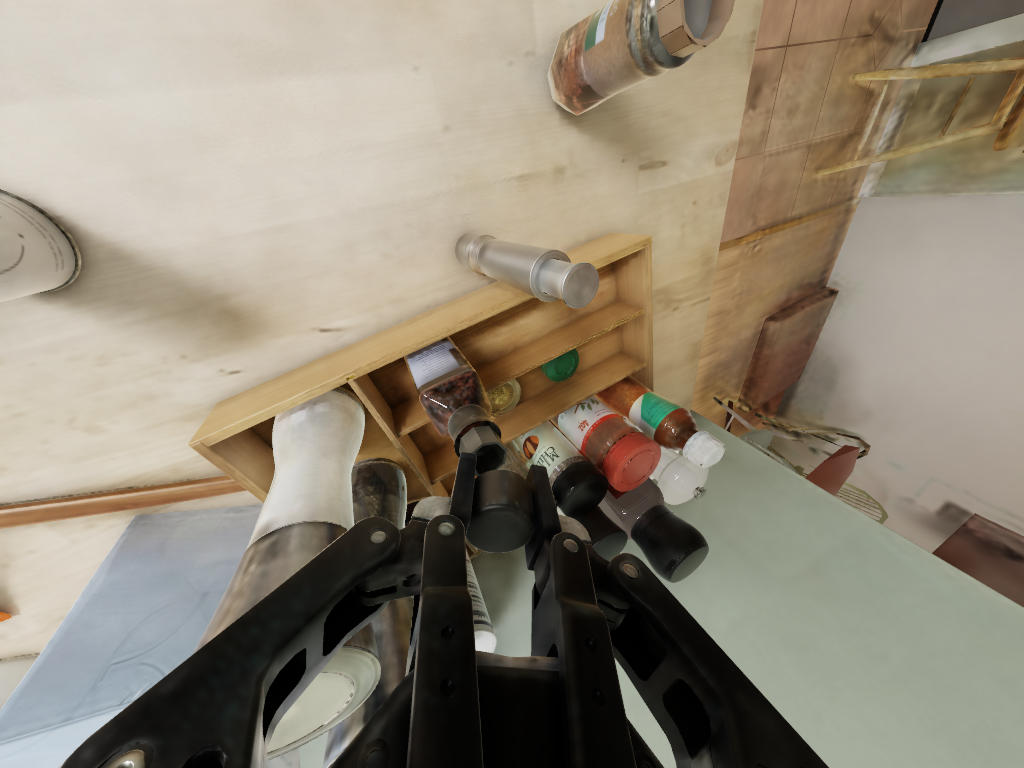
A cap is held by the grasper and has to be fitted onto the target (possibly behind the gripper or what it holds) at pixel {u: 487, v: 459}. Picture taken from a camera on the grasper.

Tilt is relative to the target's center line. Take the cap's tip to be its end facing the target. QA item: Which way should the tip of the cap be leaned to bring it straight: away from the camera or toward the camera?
The tip should be leaned 9° toward the camera.

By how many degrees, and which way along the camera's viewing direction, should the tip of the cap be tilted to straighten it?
9° toward the camera

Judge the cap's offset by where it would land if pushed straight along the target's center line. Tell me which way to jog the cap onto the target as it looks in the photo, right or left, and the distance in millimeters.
Right, 2.6 millimeters

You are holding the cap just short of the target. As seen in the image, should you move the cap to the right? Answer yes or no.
Yes

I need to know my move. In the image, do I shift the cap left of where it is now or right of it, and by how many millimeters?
Right of it, 2.6 mm

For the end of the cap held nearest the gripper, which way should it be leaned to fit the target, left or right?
right

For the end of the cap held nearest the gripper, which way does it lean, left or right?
left

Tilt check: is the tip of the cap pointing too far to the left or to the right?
right

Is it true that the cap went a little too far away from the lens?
No

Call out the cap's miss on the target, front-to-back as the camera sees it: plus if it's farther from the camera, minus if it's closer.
-4.2 mm

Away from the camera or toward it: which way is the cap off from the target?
toward
